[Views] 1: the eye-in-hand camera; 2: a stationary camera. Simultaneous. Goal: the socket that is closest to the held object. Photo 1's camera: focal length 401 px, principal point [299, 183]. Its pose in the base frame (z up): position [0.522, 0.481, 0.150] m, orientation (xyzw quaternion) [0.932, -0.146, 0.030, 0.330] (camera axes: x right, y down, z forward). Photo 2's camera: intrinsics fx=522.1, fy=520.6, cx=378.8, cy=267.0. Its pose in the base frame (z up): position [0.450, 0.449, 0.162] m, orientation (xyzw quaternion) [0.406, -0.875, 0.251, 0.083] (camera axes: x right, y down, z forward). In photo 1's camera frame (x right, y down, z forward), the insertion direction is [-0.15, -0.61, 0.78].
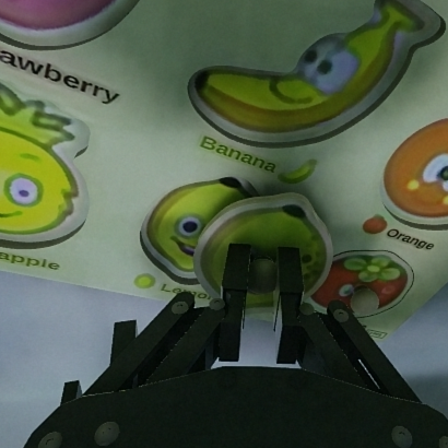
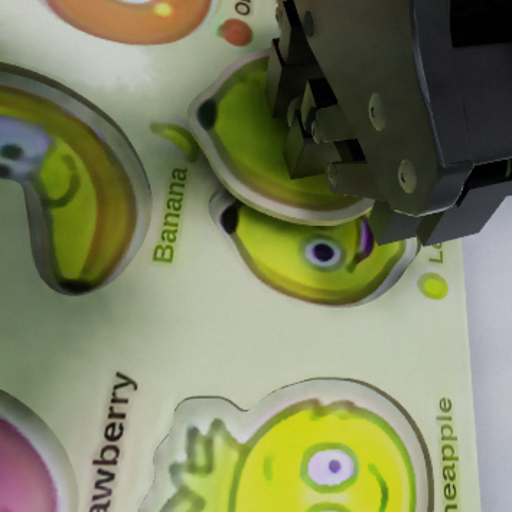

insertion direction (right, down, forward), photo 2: [-0.35, 0.37, 0.86]
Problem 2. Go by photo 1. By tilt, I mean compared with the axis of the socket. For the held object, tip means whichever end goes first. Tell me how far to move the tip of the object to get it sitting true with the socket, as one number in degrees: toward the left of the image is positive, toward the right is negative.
6°
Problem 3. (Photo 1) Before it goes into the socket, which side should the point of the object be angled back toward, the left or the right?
It should be angled back toward the left.
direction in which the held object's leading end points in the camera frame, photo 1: [-0.05, -0.51, 0.86]
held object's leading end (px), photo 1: [263, 255]
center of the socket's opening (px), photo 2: [323, 219]
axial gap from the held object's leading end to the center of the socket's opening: 11 mm
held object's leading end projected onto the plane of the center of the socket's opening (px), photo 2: [297, 161]
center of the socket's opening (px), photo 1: [211, 237]
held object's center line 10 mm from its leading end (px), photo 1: [263, 275]
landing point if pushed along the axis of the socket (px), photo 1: [261, 233]
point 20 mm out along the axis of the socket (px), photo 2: [345, 182]
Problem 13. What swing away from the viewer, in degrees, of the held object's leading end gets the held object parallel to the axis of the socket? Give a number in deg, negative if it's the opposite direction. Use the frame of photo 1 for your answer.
-7
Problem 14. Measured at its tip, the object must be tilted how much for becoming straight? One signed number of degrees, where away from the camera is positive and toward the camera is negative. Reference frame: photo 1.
-7°
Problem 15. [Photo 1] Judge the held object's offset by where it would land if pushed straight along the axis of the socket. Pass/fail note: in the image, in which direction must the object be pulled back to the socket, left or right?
Left
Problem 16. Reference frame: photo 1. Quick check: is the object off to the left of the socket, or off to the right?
It's off to the right.
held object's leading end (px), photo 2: [306, 137]
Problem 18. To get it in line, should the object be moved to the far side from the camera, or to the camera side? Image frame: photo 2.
To the camera side, 14 mm.
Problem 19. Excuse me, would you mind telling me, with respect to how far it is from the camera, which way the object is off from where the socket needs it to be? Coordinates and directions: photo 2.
Too far from the camera
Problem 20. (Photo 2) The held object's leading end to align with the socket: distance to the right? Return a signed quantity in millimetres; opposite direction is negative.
13
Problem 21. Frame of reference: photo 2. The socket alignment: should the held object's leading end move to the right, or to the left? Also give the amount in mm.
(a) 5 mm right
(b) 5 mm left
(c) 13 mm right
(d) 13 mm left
c
